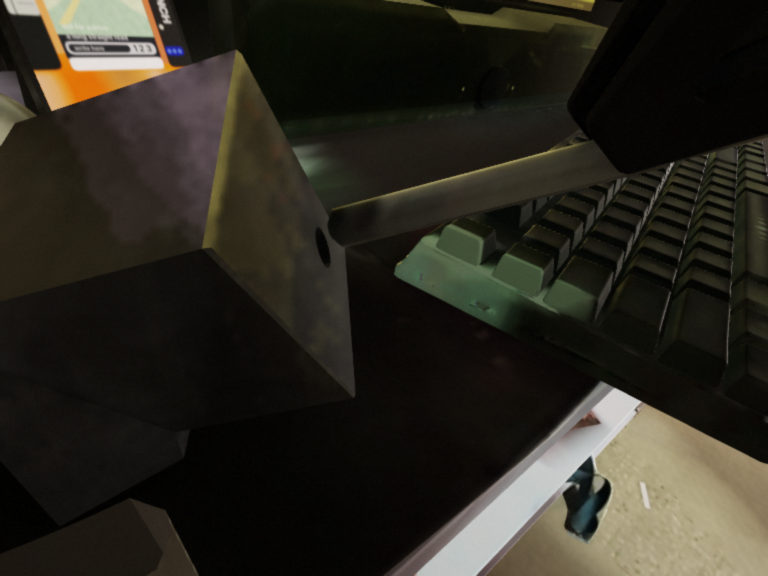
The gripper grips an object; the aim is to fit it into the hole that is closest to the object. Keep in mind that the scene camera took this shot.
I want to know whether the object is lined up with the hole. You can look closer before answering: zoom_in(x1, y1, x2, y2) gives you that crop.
zoom_in(230, 120, 450, 340)
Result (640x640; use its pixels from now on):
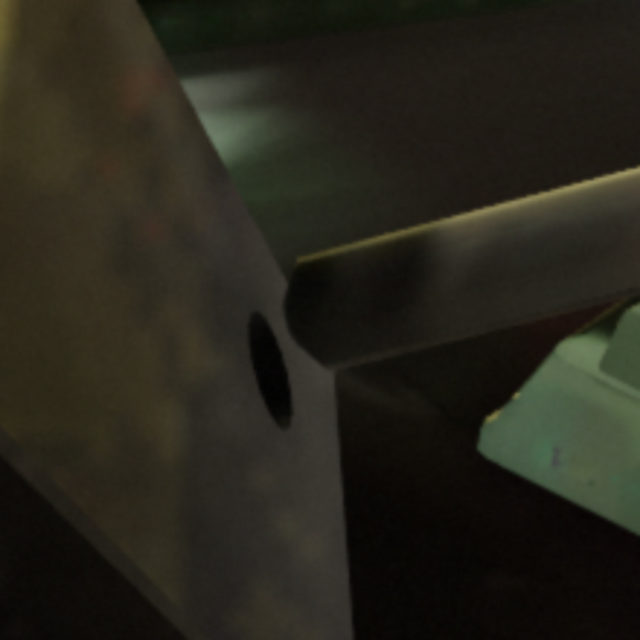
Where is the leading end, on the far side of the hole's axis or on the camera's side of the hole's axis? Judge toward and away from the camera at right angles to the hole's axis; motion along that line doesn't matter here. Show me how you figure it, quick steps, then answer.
Leading end at [291, 320], hole at [271, 370]
Gap along the axis ≈ 3.1 mm
Pushed straight in, it lands at [255, 330]
Its miss has a component of 4.9 px towards the camera
Scale that way ≈ 3.3 px/mm
Offset = 4.9 / 3.3 = 1.5 mm
Answer: Camera's side
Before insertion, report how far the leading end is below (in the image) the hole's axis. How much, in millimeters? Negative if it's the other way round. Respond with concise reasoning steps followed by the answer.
Leading end at [291, 320], hole at [271, 370]
Gap along the axis ≈ 3.1 mm
Pushed straight in, it lands at [255, 330]
Its miss has a component of 43.4 px up in the image
Scale that way ≈ 12.72 px/mm
Offset = 43.4 / 12.72 = 3.4 mm
Answer: -3.4
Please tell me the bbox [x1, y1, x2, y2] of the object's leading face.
[273, 271, 309, 370]
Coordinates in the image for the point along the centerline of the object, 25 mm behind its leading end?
[605, 240]
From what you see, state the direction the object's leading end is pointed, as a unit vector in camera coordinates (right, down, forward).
[-0.96, 0.22, 0.15]
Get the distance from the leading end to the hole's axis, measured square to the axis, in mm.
3.7 mm
